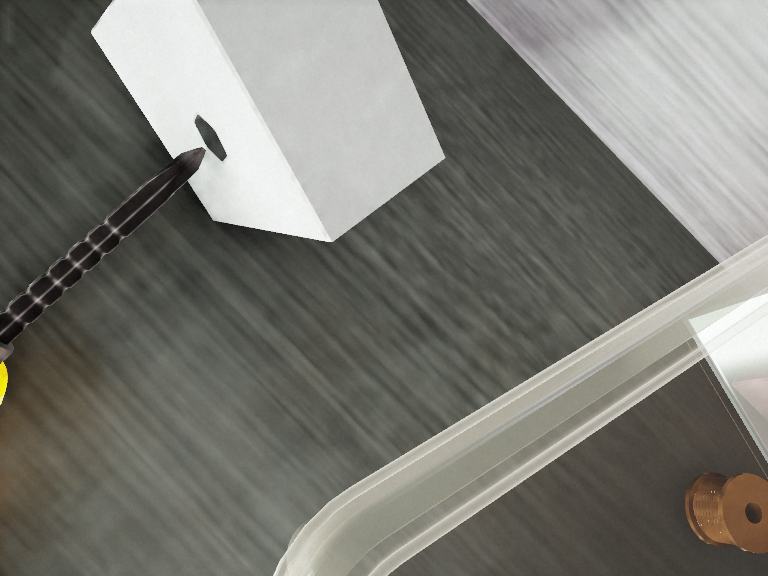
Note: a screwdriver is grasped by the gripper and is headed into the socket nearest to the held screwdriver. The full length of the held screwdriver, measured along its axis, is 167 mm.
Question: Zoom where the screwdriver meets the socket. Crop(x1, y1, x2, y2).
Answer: crop(70, 70, 250, 250)
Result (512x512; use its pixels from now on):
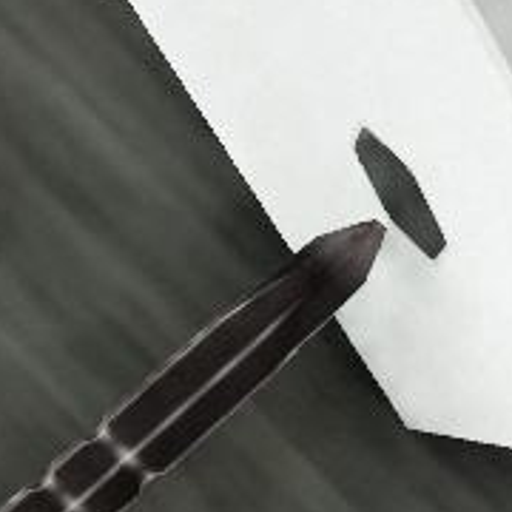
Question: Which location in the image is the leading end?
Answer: (381, 223)
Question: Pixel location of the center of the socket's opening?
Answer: (399, 195)
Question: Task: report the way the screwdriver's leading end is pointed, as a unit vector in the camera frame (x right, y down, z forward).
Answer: [0.68, -0.71, 0.19]
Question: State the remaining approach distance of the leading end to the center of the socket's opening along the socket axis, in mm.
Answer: 2.1 mm
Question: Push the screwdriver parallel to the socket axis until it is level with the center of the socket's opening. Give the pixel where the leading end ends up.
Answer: (403, 210)
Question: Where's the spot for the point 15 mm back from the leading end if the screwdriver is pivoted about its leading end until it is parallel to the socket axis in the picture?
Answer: (212, 325)
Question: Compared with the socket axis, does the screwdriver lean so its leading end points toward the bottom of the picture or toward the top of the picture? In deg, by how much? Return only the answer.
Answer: 10° up
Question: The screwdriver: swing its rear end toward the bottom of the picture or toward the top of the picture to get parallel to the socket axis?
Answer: Up
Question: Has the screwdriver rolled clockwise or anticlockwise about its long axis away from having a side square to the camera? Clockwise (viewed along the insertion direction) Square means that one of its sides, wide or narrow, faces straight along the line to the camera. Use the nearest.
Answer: Clockwise
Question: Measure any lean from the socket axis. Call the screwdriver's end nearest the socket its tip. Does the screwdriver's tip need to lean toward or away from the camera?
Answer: It needs to lean away from the camera.
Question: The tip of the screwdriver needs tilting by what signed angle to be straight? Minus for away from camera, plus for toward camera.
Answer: -8°
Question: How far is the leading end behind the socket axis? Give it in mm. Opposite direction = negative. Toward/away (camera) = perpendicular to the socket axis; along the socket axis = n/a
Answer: 1.3
